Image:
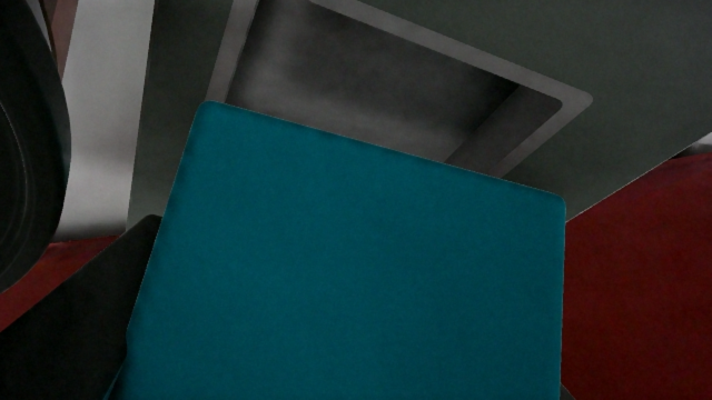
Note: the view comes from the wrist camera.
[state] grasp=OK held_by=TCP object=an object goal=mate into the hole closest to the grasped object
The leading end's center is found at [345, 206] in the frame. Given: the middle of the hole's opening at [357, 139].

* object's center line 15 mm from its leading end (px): [322, 314]
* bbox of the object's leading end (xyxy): [198, 81, 570, 274]
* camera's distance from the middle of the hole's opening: 8.9 cm
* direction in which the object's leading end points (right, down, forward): [0.19, -0.91, 0.37]
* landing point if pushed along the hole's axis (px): [360, 126]

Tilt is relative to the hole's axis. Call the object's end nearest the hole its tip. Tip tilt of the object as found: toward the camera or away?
As found, the tip is tilted 11° toward the camera.

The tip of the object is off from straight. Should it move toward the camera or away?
away

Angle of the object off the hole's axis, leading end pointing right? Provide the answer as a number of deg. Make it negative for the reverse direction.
1

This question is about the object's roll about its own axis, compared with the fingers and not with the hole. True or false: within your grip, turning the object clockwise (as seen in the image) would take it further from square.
False

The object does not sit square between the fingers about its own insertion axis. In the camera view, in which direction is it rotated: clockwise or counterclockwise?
Counterclockwise

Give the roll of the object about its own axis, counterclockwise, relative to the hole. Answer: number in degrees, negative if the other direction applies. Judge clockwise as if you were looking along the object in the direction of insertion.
6

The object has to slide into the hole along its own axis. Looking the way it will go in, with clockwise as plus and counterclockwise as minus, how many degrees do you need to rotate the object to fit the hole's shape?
+6°

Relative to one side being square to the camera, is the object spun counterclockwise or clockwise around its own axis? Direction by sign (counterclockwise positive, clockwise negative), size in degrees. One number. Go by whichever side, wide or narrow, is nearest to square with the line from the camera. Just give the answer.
-9

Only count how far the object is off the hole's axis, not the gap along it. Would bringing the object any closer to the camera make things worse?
Yes
